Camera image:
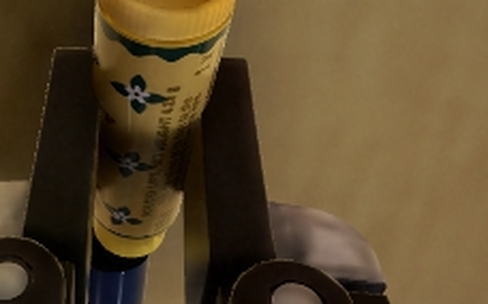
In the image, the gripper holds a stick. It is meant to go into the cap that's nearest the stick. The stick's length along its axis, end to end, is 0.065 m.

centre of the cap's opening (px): [109, 241]
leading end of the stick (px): [128, 227]
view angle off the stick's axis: 26.8 degrees
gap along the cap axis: 4.3 mm
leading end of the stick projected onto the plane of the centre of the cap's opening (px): [127, 244]
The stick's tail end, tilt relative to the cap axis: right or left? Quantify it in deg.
right, 1.5 degrees
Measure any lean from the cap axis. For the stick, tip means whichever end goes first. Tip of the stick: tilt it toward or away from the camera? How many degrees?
Toward, 20.2°
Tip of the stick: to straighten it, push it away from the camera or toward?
Toward
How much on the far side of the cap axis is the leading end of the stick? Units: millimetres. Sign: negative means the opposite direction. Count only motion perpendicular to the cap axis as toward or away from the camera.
-0.1
